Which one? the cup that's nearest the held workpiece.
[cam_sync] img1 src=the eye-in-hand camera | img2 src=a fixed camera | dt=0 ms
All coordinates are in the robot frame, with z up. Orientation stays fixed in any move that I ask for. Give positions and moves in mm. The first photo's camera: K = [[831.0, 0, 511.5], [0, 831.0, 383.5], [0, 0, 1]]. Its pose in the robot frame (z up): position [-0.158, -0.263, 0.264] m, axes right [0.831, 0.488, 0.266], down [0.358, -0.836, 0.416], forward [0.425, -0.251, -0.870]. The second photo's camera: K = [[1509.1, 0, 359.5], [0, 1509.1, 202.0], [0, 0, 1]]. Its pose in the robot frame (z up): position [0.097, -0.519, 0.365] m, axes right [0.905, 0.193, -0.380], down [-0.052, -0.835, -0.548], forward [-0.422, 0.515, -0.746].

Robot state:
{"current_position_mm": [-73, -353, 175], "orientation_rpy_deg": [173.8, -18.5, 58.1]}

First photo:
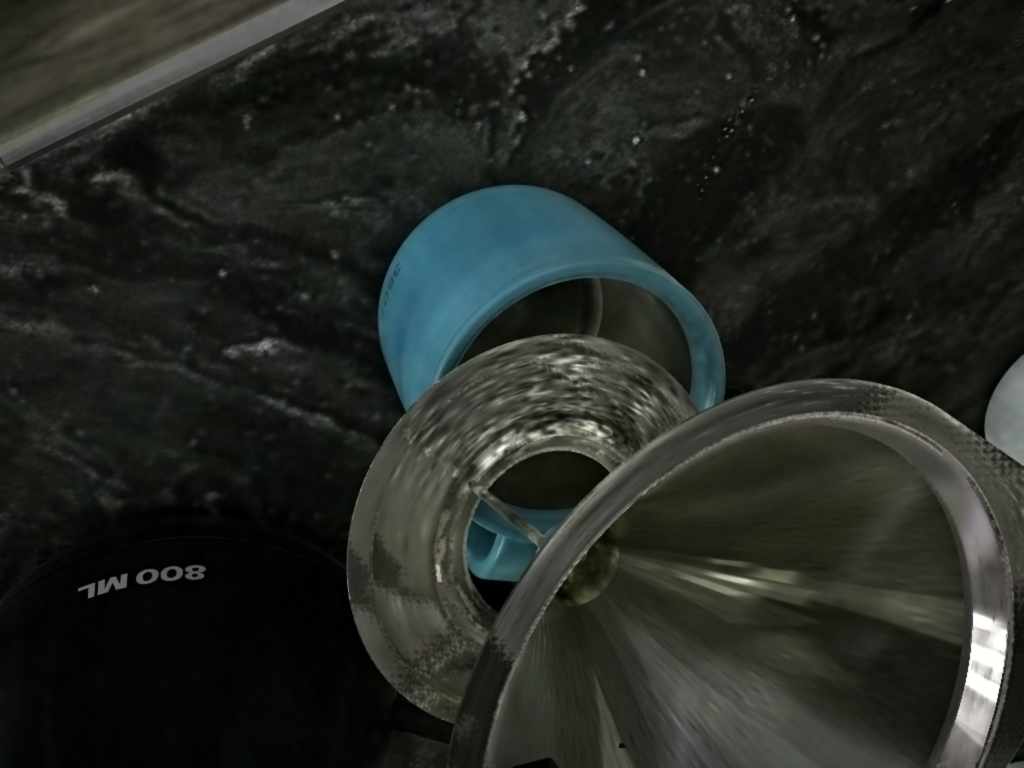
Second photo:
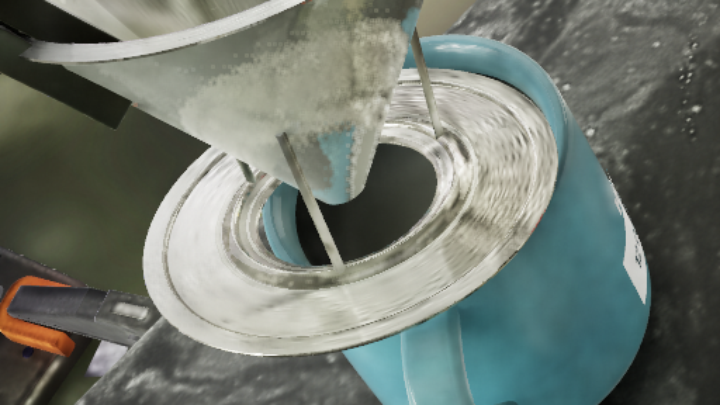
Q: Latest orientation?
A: [173.8, -18.5, 58.1]
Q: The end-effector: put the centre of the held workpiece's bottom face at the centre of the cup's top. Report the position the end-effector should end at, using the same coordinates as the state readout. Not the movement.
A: [-71, -327, 155]
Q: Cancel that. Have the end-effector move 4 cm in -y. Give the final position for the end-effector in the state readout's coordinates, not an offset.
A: [-73, -393, 175]
